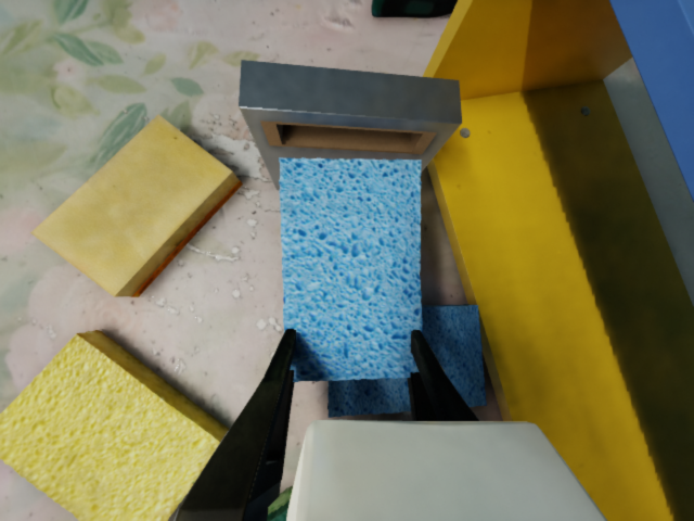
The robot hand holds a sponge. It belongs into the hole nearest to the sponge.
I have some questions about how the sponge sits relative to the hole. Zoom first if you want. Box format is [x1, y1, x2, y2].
[120, 60, 520, 460]
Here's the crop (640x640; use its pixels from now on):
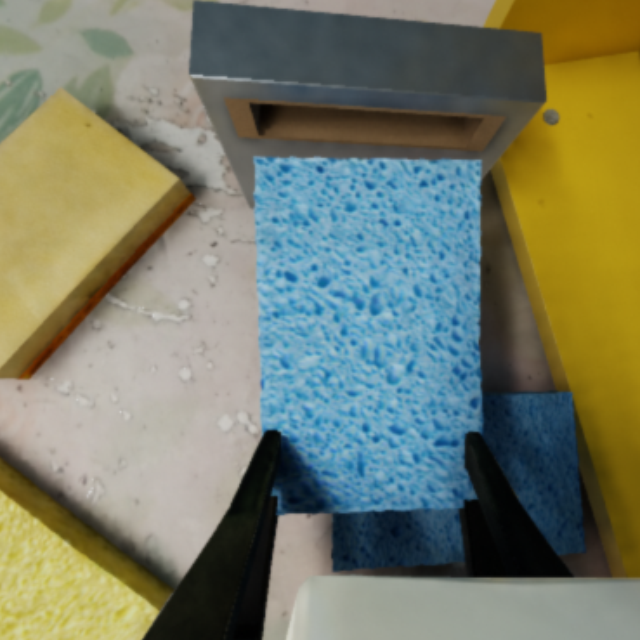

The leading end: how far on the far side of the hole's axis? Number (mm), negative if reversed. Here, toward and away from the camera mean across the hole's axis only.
3.9

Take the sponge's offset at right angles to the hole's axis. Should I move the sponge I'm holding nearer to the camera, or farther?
I should move it nearer.

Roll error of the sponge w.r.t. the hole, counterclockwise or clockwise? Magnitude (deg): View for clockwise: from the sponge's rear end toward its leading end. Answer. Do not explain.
Counterclockwise, 4°

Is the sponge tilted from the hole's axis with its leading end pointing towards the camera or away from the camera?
Towards
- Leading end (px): (367, 165)
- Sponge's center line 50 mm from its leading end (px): (369, 306)
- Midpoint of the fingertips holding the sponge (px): (371, 429)
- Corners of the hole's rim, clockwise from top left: (248, 102), (484, 118), (465, 147), (258, 135)
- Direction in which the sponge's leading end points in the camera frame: [-0.02, -1.00, -0.02]
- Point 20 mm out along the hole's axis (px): (368, 181)

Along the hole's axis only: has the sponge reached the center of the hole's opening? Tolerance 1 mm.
No
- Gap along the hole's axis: 12.0 mm
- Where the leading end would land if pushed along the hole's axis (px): (367, 134)
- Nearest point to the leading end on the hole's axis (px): (367, 159)
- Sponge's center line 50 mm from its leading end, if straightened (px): (368, 304)
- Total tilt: 9°
